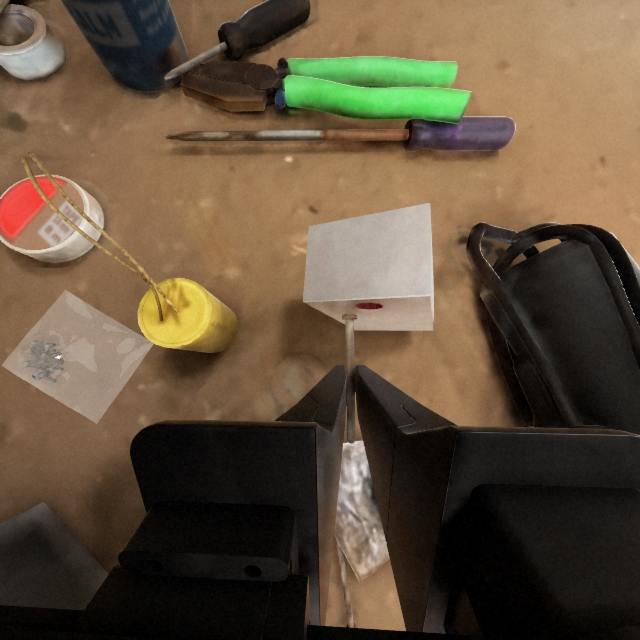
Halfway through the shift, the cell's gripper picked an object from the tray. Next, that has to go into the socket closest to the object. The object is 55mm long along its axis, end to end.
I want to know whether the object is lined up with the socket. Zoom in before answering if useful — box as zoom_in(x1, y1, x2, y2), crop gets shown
zoom_in(280, 260, 410, 390)
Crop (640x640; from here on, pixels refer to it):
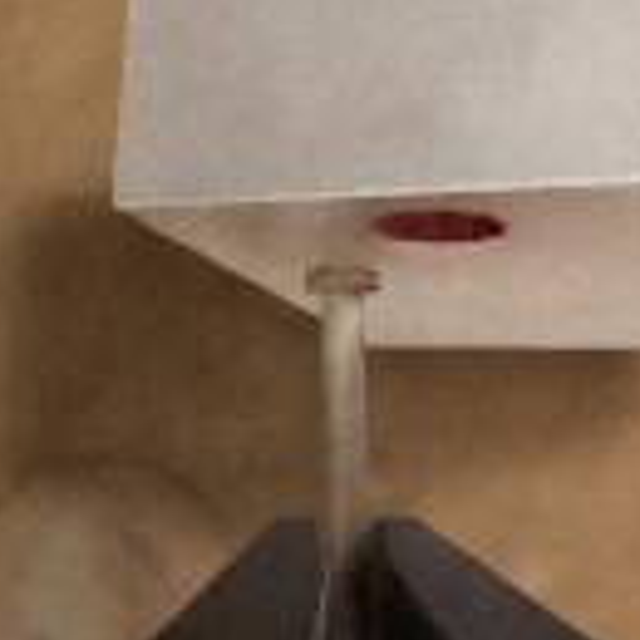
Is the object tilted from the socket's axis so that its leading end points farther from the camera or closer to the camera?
closer
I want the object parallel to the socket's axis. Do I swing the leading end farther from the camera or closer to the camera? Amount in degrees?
farther, 11°
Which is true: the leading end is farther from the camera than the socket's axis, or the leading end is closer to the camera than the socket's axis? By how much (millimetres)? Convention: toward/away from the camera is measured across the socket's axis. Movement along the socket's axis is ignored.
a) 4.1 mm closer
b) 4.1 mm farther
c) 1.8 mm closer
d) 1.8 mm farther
a
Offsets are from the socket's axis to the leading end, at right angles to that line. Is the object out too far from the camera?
No
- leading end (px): [342, 265]
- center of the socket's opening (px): [441, 228]
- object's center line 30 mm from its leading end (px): [347, 608]
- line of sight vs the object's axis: 89°
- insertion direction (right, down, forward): [0.07, -0.98, 0.18]
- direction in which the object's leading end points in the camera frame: [-0.01, -1.00, 0.00]
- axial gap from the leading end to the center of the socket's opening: 4.7 mm
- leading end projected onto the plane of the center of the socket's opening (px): [344, 214]
